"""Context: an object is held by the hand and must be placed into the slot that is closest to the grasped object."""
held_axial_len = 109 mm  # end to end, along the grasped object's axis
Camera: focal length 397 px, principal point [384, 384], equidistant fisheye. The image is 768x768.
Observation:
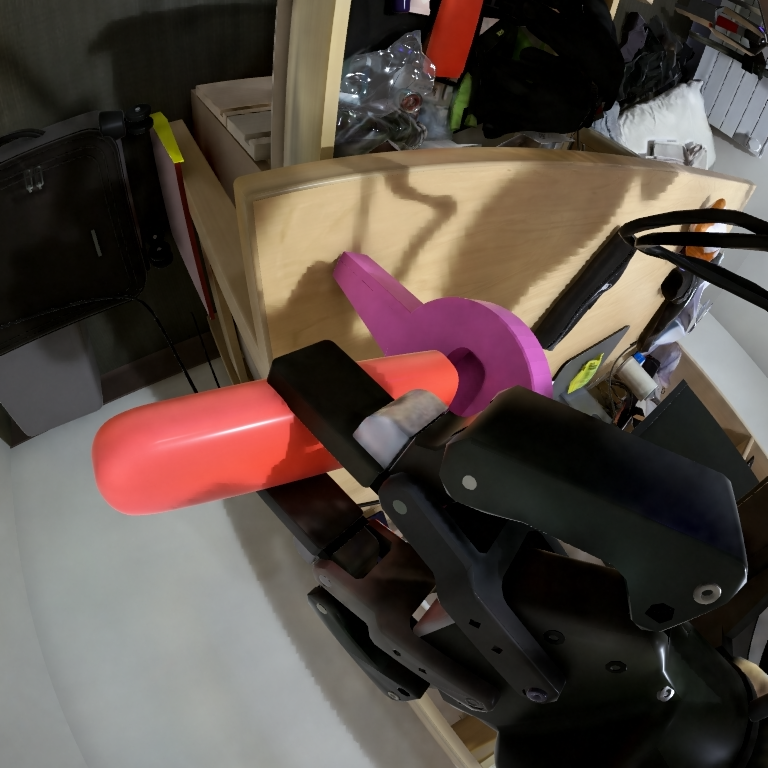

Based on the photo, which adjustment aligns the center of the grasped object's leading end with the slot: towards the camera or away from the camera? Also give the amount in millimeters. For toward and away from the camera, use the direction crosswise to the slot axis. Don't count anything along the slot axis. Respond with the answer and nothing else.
2.7 mm away

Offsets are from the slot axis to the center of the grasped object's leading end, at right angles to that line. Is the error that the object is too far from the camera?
No

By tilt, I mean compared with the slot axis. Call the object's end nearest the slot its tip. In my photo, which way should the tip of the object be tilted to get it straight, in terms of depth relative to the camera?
Away from the camera

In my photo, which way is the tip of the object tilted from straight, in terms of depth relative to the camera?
Toward the camera

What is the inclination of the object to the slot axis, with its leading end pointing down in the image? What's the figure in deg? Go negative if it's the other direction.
-3

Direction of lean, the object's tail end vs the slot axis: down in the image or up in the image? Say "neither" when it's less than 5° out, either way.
neither

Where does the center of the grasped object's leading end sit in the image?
[421, 401]

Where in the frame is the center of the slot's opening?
[446, 395]

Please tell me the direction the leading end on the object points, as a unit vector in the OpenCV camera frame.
[0.76, -0.15, 0.63]

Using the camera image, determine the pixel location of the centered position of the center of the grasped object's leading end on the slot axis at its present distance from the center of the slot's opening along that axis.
[416, 400]

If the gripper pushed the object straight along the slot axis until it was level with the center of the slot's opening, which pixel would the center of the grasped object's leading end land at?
[451, 396]

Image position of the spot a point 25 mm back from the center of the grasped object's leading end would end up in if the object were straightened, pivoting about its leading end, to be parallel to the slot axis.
[370, 410]
